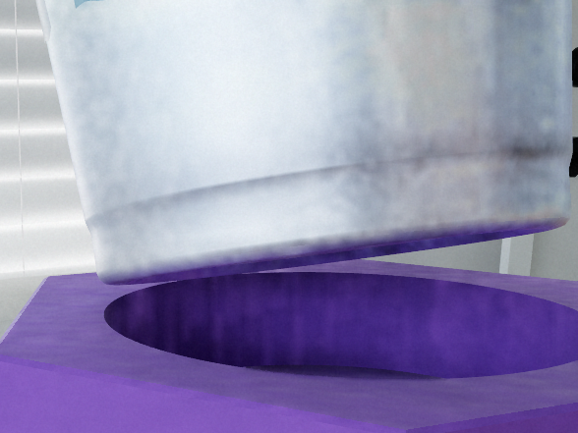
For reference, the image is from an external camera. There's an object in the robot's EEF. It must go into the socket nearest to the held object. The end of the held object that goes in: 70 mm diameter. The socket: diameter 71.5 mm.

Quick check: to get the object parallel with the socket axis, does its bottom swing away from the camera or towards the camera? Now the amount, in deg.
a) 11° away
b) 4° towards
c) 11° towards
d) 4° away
a

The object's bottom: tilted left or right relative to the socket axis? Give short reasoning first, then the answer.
Bottom at (325, 258)
30 mm back along its center line: (302, 53)
If it were straight, that would be at (336, 46)
The difference has a component of 35.0 px left
At about 7.15 px/mm, that's 35.0 / 7.15 = 4.9 mm
Its back end leans asin(4.9 / 30) = 9° that way, so its bottom points right
So: right

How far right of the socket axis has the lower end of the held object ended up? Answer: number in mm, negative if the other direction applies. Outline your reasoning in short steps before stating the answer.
Bottom at (325, 258), socket at (344, 314)
Gap along the axis ≈ 8.6 mm
Pushed straight in, it lands at (322, 315)
Its miss has a component of 21.6 px left
Scale that way ≈ 6.87 px/mm
Offset = 21.6 / 6.87 = 3.1 mm
So: -3.1

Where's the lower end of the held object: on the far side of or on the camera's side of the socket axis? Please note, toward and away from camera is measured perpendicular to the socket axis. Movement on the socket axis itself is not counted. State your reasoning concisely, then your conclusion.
Bottom at (325, 258), socket at (344, 314)
Gap along the axis ≈ 8.6 mm
Pushed straight in, it lands at (322, 315)
Its miss has a component of 1.7 px towards the camera
Scale that way ≈ 1.42 px/mm
Offset = 1.7 / 1.42 = 1.2 mm
So: camera's side
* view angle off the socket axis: 78°
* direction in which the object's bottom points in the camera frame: [0.12, 0.99, 0.05]
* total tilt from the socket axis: 14°
